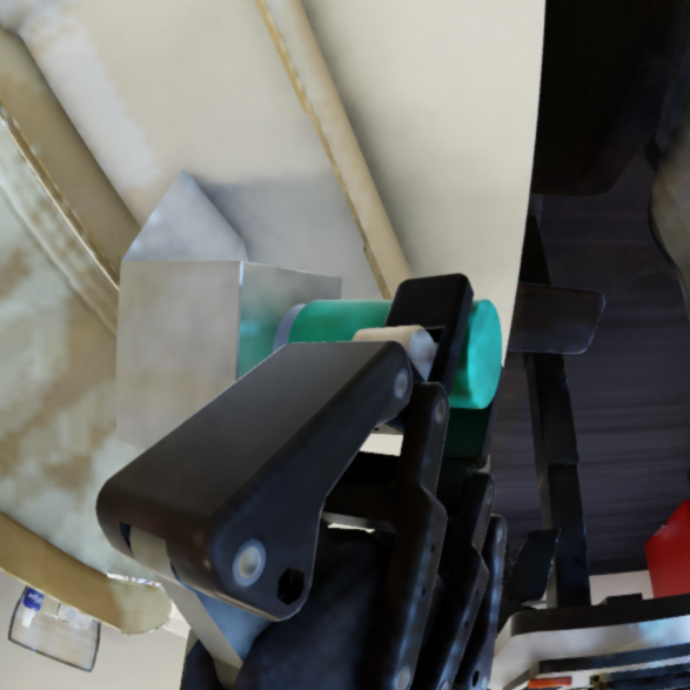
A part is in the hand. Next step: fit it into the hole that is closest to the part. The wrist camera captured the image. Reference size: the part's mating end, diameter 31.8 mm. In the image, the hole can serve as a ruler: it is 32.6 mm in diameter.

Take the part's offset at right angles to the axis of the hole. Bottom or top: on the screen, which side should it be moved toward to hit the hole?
bottom
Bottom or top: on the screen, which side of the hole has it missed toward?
top
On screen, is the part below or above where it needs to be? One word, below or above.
above
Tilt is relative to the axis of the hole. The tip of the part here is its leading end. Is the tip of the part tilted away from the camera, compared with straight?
Yes
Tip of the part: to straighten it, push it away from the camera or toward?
Toward
